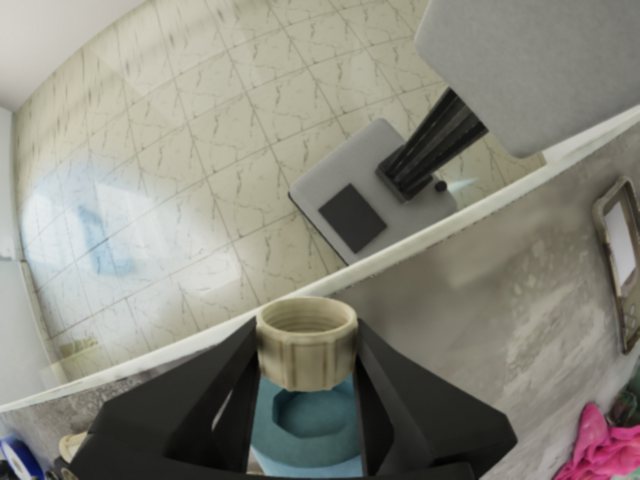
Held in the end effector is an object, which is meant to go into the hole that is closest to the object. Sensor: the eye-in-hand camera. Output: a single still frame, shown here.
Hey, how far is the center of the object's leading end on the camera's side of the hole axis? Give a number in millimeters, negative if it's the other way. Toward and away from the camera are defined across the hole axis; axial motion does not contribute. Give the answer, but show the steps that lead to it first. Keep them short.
Leading end at x=307, y=367, hole at x=314, y=403
Gap along the axis ≈ 26.4 mm
Pushed straight in, it lands at x=316, y=409
Its miss has a component of 5.6 px nearer to the camera
Scale that way ≈ 1.49 px/mm
Offset = 5.6 / 1.49 = 3.8 mm
Answer: 3.8
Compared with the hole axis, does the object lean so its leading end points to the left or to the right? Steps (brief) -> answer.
Leading end at x=307, y=367
20 mm back along its center line: x=306, y=324
If it were straight, that would be at x=298, y=327
The difference has a component of 8.2 px to the right
At about 2.63 px/mm, that's 8.2 / 2.63 = 3.1 mm
Its tail end leans asin(3.1 / 20) = 9° that way, so its leading end points to the left
Answer: Left
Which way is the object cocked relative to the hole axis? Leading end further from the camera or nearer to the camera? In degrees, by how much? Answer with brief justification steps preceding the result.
Leading end at x=307, y=367
20 mm back along its center line: x=306, y=324
If it were straight, that would be at x=298, y=327
The difference has a component of 2.1 px further from the camera
At about 1.33 px/mm, that's 2.1 / 1.33 = 1.6 mm
Its tail end leans asin(1.6 / 20) = 5° that way, so its leading end points nearer to the camera
Answer: Nearer, 5°
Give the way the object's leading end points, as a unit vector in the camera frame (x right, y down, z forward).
[0.00, 0.99, 0.15]
